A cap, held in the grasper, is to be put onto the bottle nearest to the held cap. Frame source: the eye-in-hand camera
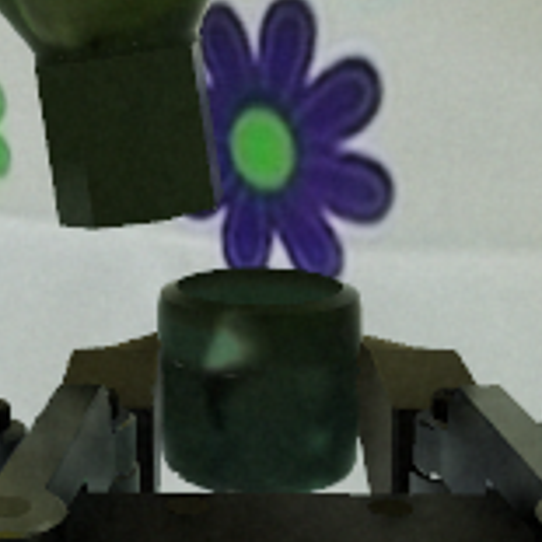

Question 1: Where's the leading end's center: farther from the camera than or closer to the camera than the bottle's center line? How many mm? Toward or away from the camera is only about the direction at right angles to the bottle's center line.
Hard to tell from this view: somewhere between 5.0 mm closer and 9.0 mm farther. I'd look again from closer, or from another side.

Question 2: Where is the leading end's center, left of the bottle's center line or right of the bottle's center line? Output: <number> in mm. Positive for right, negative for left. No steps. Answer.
+16.3

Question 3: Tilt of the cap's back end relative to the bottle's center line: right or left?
Left

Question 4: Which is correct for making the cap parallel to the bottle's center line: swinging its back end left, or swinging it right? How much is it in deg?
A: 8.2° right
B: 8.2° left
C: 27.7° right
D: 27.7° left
A
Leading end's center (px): (259, 284)
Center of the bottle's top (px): (142, 210)
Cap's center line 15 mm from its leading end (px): (259, 379)
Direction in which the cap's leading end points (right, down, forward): [-0.01, -1.00, -0.07]
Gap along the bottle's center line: 13.9 mm
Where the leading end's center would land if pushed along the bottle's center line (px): (246, 196)
